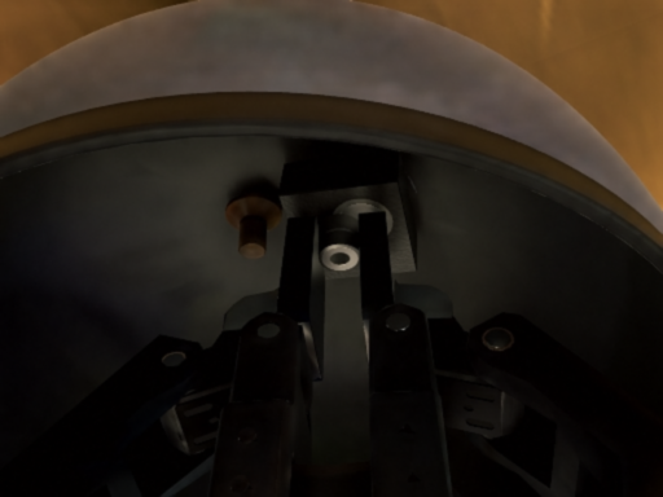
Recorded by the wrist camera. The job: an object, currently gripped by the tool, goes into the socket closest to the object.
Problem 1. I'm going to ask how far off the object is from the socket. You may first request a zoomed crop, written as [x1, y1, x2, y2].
[240, 120, 420, 300]
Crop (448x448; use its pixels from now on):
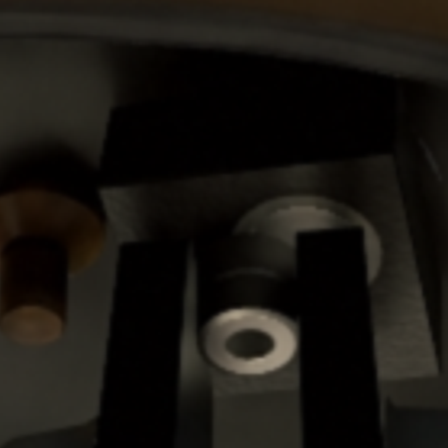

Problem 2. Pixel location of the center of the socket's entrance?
(305, 253)

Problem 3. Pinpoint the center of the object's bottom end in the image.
(249, 268)

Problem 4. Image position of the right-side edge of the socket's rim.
(366, 258)

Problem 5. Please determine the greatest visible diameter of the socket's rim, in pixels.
123 px

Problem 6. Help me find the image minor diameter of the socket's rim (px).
90 px

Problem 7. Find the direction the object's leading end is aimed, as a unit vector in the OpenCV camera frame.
[0.00, -0.76, 0.65]

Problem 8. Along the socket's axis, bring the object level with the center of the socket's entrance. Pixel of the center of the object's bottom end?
(251, 252)

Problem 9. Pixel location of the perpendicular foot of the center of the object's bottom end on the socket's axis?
(303, 269)

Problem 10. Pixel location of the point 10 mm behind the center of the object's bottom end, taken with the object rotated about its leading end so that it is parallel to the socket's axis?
(241, 338)

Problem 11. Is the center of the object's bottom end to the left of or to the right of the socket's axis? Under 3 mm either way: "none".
left

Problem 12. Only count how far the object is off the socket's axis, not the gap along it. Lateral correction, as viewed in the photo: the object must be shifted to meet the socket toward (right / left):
Right

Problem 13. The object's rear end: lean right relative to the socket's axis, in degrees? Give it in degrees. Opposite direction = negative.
5

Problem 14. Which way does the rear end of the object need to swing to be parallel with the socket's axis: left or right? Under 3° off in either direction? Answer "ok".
left
